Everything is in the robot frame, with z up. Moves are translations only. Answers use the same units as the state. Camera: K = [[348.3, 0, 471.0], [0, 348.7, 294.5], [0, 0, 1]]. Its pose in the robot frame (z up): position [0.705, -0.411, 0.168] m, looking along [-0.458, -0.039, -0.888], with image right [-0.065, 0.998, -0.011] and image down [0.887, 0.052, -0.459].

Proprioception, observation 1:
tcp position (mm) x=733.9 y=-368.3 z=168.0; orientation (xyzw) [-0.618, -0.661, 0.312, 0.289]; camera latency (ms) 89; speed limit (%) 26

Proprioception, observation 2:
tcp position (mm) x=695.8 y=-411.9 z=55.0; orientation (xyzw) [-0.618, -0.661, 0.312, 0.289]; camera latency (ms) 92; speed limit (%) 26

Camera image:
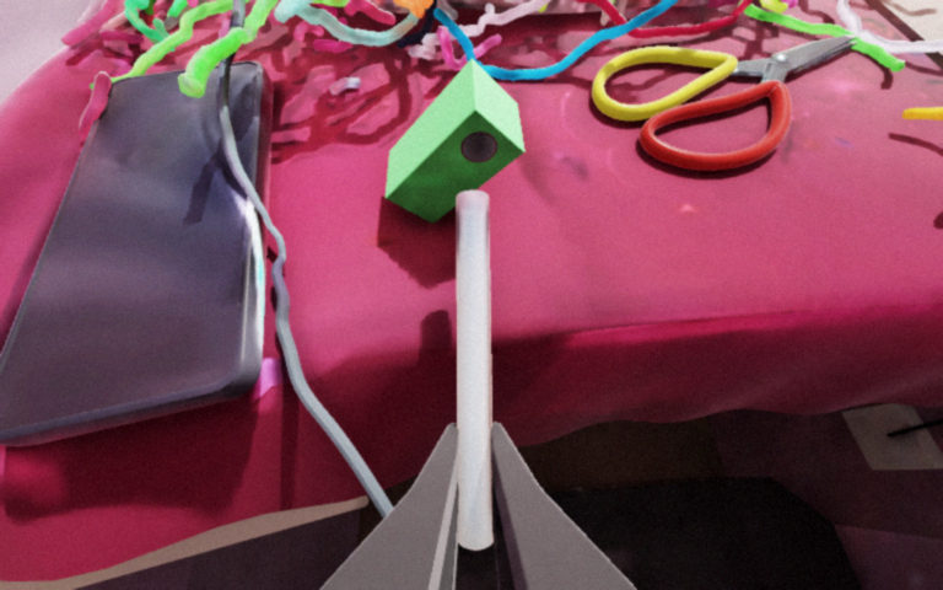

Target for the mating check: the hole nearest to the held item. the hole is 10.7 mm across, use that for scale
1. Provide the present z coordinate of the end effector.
55.0
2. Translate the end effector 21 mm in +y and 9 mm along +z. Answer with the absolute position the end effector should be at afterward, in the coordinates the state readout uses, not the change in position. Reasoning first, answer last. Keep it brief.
Now at x=695.8 y=-411.9 z=55.0
Move by x=0.0 y=21.0 z=9.0
x: 695.8 + 0.0 = 695.8
y: -411.9 + 21.0 = -390.9
z: 55.0 + 9.0 = 64.0
So: x=695.8 y=-390.9 z=64.0
